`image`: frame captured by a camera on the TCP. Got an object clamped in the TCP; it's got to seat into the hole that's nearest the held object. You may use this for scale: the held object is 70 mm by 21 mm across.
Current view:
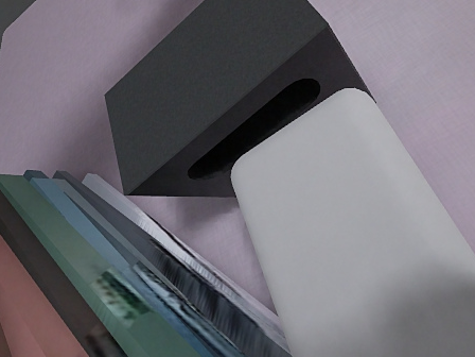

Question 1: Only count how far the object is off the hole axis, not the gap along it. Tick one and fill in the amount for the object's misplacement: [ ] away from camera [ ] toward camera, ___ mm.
Toward camera, 5.2 mm
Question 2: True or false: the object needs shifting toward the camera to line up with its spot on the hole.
False
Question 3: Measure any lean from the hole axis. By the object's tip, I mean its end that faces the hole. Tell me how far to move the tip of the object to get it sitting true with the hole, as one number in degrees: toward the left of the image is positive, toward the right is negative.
5°
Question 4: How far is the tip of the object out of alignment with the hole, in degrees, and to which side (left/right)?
5 degrees, right
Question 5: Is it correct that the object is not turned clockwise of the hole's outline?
Yes
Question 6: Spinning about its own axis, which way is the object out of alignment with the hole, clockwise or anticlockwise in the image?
It's out anticlockwise.
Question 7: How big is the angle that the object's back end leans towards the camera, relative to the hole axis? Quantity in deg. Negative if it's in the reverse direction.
-6
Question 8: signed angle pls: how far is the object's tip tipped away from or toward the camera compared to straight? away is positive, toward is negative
-6°
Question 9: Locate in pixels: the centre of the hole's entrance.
(254,133)
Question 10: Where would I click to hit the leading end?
(290,125)
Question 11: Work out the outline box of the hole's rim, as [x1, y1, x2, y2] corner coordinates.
[188, 78, 320, 180]
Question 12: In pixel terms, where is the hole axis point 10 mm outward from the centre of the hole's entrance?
(264,150)
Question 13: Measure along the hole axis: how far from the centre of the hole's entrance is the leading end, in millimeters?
8.4 mm
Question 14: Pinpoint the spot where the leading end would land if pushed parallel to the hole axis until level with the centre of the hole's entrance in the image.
(281,111)
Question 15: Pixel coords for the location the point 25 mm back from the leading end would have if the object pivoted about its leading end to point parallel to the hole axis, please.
(320,175)
